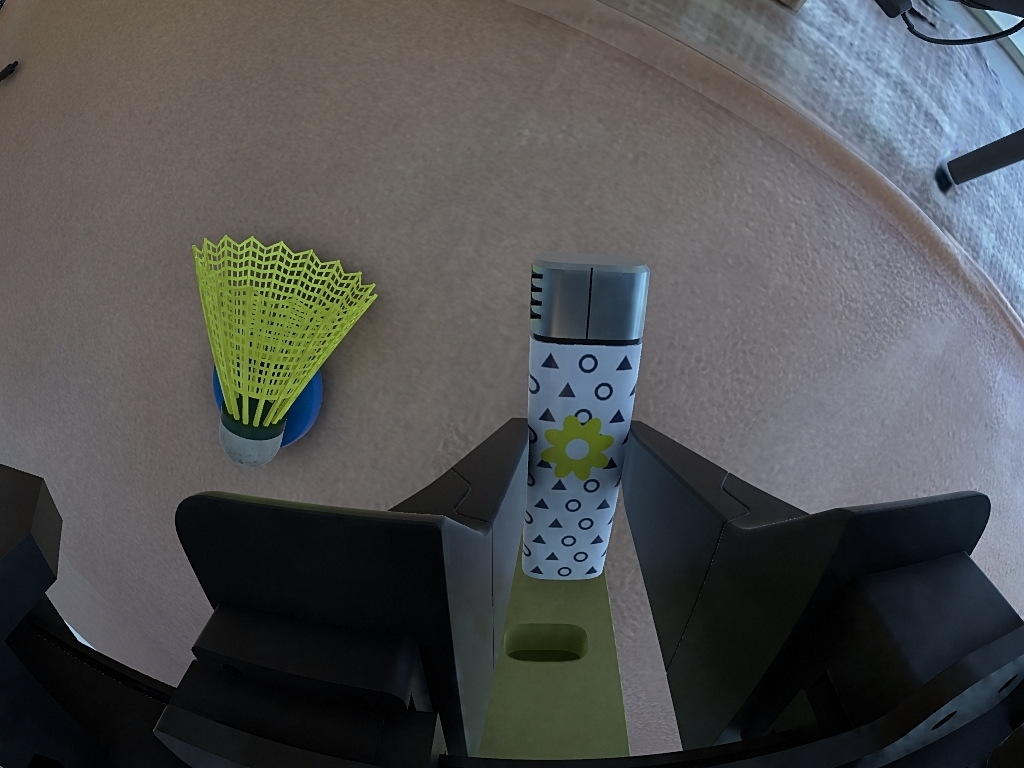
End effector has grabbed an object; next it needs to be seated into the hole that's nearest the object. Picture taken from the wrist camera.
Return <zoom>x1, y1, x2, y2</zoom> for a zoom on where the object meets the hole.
<zoom>360, 290, 790, 720</zoom>
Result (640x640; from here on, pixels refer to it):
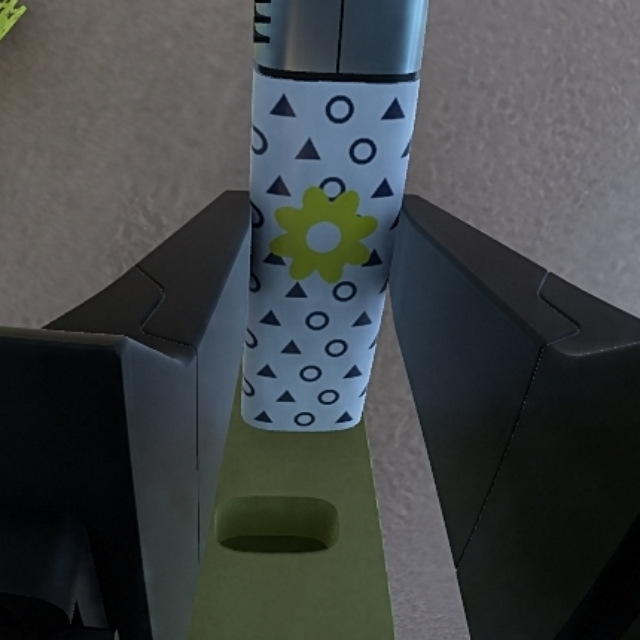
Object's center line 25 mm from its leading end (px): (312, 313)
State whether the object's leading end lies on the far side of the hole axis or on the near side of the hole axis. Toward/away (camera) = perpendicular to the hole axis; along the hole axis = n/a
Far side
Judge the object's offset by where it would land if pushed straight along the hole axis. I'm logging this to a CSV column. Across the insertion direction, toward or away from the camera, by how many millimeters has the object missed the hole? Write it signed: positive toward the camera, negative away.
-15.3
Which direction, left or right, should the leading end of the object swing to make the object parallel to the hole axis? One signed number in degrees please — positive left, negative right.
0
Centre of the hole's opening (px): (276, 524)
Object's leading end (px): (300, 410)
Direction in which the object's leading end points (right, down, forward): [-0.01, 0.89, 0.46]
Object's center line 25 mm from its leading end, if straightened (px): (311, 313)
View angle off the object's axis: 41°
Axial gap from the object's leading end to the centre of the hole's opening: 17.5 mm
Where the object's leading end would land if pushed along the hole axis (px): (294, 463)
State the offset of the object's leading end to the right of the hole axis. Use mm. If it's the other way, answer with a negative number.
2.0
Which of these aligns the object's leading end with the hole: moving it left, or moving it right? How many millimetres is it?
2.0 mm left
